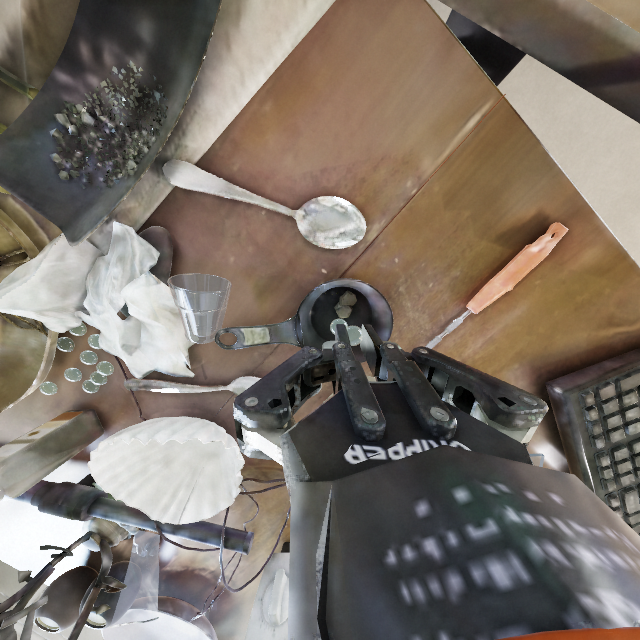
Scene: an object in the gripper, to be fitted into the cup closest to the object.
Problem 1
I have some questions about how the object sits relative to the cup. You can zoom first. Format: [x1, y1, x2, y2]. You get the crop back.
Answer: [220, 210, 430, 420]
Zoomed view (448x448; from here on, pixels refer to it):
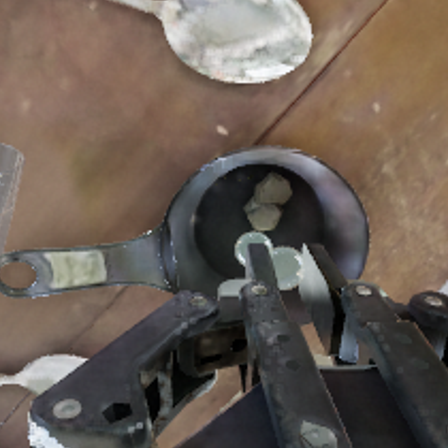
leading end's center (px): [280, 264]
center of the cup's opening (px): [264, 248]
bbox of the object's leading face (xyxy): [258, 244, 303, 282]
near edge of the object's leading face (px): [277, 245]
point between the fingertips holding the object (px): [281, 265]
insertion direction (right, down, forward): [0.07, -0.25, 0.97]
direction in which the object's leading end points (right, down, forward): [-0.01, -0.48, 0.88]
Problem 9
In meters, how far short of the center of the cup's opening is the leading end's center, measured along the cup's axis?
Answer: Hard to tell at this size: roughly 0.0000 to 0.0140 m. A closer look would help.
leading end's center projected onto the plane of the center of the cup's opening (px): [278, 256]
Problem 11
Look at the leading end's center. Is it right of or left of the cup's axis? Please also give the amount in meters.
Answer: 0.0054 m right
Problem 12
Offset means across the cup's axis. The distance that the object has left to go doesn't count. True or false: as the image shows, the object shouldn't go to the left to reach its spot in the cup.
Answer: False
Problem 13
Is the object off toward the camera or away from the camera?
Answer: away from the camera
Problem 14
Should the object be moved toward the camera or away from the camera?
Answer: toward the camera
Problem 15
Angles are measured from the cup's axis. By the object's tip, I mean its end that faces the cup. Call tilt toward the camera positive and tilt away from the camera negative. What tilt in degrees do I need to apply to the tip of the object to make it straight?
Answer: -14°
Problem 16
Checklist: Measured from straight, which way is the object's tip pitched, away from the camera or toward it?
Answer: The tip is pitched 14° toward the camera.
